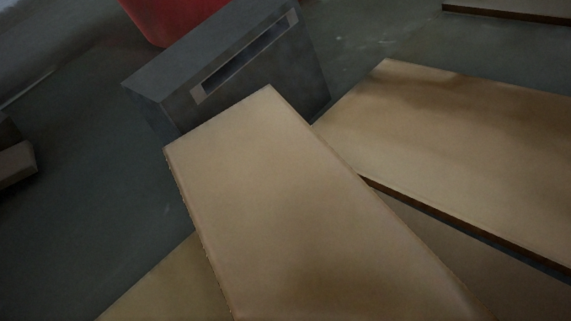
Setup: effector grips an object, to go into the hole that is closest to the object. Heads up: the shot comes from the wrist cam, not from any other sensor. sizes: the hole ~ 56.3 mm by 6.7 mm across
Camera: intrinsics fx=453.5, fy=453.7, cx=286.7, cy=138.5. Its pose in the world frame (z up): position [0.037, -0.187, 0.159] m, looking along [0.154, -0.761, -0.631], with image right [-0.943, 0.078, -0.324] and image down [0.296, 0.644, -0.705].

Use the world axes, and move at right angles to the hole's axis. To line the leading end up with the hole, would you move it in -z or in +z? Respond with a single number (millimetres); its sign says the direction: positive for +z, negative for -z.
9.1
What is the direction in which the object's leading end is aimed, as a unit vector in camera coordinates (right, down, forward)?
[-0.42, -0.50, 0.76]
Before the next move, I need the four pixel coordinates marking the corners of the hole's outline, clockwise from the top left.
(200, 83), (285, 14), (290, 26), (207, 95)
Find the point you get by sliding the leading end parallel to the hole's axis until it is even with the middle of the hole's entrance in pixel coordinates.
(204, 112)
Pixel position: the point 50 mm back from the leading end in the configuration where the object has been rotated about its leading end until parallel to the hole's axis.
(297, 155)
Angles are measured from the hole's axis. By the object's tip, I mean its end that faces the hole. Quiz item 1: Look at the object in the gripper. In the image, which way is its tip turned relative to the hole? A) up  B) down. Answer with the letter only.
A
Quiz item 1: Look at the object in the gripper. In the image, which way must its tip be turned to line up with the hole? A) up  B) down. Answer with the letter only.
B
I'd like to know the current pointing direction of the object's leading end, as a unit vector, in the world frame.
[0.37, -0.93, 0.01]
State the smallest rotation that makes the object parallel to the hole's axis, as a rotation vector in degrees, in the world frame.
[0, 0, 19]
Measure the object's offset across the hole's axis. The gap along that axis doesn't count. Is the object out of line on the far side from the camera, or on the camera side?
On the camera side, 12.4 mm.
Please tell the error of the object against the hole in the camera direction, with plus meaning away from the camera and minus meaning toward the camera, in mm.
-12.4 mm
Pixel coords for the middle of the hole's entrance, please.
(248, 53)
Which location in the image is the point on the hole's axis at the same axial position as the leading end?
(263, 57)
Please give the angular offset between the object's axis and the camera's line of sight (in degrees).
33.5°
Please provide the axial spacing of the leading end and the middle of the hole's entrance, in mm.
11.3 mm
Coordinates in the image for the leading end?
(218, 118)
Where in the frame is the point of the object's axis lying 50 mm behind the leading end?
(262, 184)
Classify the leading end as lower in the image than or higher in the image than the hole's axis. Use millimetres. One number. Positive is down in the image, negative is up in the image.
32.3
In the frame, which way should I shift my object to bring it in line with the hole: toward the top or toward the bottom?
top
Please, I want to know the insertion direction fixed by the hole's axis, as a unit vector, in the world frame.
[0.65, -0.76, 0.00]
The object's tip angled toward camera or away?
away
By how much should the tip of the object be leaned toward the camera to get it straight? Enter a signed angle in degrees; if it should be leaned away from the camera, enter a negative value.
11.0°
